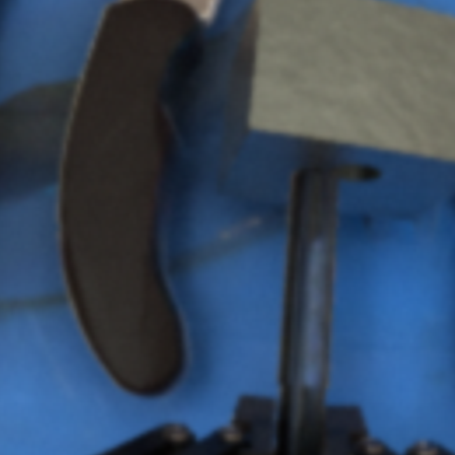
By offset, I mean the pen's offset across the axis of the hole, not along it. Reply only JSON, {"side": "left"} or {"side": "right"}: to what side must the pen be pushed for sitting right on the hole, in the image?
{"side": "right"}
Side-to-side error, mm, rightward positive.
-9.4 mm
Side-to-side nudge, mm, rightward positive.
9.4 mm
